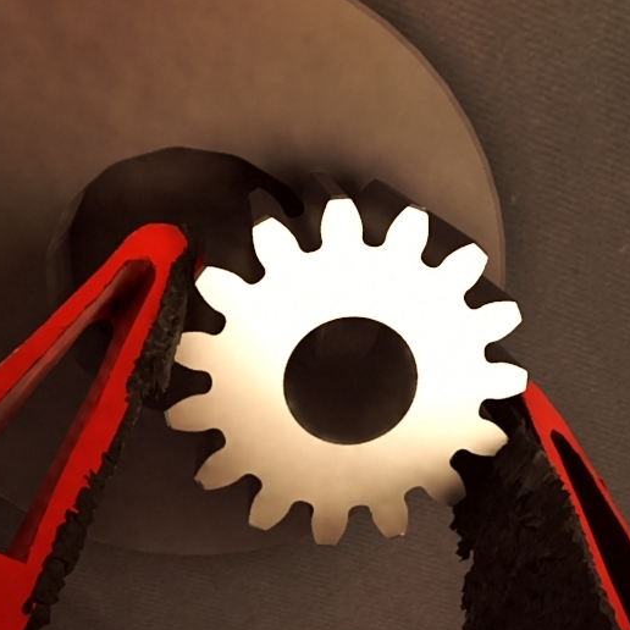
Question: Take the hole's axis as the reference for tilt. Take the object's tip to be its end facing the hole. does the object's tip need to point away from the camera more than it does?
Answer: no

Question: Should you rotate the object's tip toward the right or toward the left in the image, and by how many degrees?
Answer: Toward the right, 3°

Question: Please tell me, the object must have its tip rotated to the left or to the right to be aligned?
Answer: To the right.

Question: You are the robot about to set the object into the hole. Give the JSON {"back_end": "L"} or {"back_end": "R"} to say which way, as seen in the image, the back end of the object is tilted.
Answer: {"back_end": "R"}

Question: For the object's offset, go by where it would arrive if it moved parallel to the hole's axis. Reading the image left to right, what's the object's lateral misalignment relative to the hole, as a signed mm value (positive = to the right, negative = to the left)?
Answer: +20.3 mm

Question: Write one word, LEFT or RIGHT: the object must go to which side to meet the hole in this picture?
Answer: LEFT
